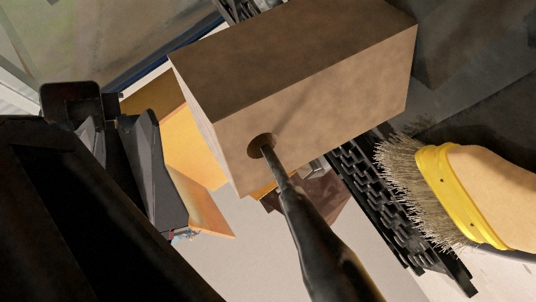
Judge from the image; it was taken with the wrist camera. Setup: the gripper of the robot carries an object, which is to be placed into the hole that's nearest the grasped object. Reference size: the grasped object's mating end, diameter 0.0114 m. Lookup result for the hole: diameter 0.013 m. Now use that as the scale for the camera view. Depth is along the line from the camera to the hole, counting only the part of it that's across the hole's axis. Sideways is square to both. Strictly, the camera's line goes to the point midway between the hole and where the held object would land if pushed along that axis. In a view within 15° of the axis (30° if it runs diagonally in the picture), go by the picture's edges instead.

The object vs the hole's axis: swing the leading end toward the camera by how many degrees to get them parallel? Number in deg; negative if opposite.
-1
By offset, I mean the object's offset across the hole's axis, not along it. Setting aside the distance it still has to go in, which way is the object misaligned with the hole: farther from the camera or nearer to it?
Farther
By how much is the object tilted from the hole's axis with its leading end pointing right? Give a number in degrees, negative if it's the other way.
7
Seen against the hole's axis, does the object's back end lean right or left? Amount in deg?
Left, 7 deg
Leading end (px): (265, 147)
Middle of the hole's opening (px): (261, 145)
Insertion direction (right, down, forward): [-0.47, -0.63, 0.62]
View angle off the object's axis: 53 deg
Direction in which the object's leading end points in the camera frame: [-0.38, -0.71, 0.60]
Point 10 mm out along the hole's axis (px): (274, 163)
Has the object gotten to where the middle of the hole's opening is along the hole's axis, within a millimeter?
Yes
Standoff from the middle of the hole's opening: 1 mm
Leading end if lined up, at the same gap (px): (263, 147)
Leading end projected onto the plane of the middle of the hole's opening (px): (264, 146)
